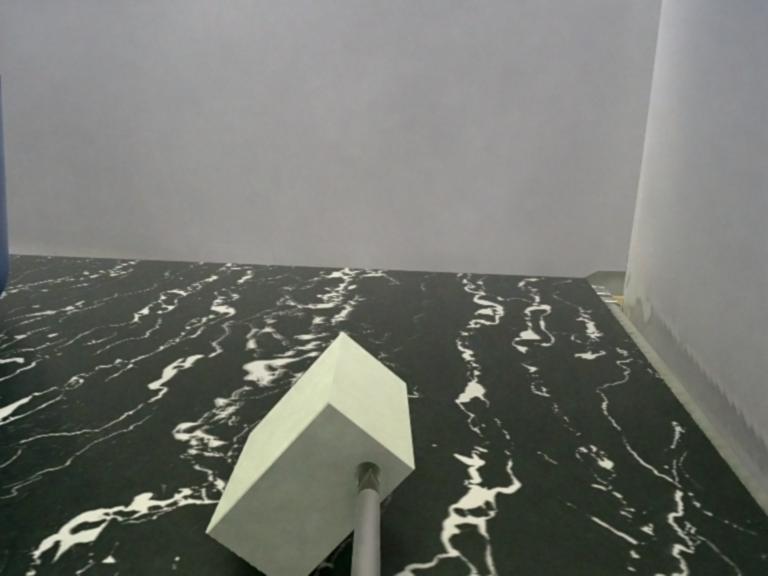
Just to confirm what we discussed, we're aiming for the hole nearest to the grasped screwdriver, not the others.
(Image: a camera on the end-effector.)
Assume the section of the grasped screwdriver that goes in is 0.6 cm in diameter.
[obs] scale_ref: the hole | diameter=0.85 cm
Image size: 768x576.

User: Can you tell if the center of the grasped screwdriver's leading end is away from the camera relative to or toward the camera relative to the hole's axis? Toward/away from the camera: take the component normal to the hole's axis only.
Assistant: toward
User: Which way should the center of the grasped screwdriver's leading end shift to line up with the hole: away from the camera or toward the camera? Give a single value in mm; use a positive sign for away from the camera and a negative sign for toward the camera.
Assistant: 2.3
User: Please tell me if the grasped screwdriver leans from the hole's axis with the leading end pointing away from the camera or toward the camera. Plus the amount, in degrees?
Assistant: away, 7 deg
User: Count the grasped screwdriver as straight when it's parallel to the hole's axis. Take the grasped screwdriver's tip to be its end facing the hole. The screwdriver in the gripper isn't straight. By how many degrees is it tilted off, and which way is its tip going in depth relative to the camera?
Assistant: 7°, tip away from the camera
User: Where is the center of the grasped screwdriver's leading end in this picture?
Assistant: (369,471)
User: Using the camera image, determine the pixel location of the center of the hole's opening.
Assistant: (367,474)
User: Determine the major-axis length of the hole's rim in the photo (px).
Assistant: 29 px
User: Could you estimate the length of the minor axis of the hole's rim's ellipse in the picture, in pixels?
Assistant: 25 px
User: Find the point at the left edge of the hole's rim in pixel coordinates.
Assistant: (352,474)
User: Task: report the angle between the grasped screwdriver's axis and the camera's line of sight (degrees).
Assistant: 26 deg
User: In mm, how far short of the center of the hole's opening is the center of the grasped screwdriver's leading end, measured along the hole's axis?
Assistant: 1.8 mm
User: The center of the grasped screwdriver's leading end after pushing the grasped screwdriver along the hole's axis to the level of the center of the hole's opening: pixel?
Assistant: (369,467)
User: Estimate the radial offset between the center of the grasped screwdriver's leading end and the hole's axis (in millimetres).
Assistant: 2.4 mm
